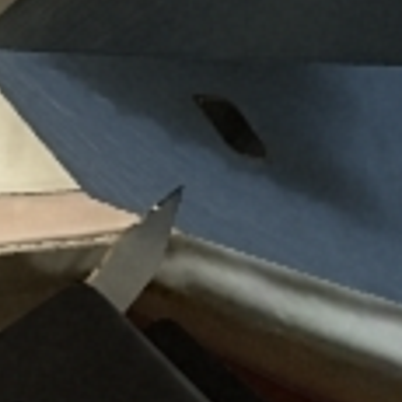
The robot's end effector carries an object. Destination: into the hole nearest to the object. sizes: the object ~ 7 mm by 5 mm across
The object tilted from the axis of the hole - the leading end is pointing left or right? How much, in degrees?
left, 6°
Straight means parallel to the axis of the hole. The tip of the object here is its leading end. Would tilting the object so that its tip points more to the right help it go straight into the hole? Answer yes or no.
yes
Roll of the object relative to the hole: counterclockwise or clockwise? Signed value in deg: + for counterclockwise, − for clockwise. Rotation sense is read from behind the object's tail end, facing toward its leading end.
-2
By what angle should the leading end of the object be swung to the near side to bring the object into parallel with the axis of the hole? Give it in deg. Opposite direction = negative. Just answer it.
2
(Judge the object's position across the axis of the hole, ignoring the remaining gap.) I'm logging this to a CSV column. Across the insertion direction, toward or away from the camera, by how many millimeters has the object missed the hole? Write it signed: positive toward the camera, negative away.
-5.8
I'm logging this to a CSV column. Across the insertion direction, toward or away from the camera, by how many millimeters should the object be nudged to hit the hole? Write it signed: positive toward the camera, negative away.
5.8
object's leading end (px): (182, 186)
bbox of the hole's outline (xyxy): [195, 98, 270, 159]
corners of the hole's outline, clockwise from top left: (195, 98), (230, 102), (270, 159), (234, 152)
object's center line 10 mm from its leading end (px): (128, 261)
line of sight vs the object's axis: 71°
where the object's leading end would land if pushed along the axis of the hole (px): (219, 144)
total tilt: 6°
